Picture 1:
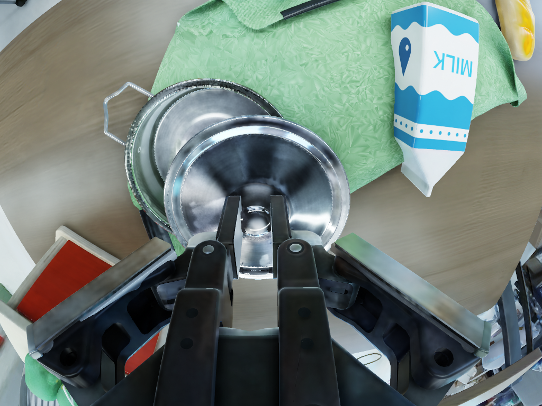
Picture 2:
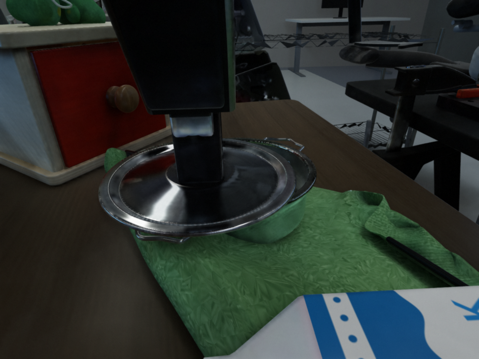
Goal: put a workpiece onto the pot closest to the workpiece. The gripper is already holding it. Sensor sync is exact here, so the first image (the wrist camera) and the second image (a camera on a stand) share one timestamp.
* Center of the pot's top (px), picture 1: (206,173)
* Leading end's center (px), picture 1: (256,209)
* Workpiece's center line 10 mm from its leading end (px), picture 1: (255,220)
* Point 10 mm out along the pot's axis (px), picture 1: (202,181)
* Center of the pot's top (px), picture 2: (234,166)
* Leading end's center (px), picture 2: (200,177)
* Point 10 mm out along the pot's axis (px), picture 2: (234,151)
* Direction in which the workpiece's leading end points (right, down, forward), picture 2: [0.01, 0.87, 0.49]
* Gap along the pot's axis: 7 mm
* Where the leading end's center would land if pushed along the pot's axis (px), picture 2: (201,188)
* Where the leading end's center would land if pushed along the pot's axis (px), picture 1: (256,203)

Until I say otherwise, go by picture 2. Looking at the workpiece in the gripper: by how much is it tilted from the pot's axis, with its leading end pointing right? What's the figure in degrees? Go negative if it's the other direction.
0

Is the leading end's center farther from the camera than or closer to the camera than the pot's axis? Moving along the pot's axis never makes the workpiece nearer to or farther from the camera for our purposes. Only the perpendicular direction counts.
Closer

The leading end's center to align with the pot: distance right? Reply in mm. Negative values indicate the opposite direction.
20

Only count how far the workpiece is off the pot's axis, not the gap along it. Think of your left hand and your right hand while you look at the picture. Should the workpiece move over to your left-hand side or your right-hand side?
It should move over to the right-hand side.

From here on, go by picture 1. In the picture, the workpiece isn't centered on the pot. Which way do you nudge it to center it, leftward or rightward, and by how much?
Leftward, 30 mm

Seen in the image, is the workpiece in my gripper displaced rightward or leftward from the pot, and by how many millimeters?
Rightward, 30 mm

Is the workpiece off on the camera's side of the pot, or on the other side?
the other side
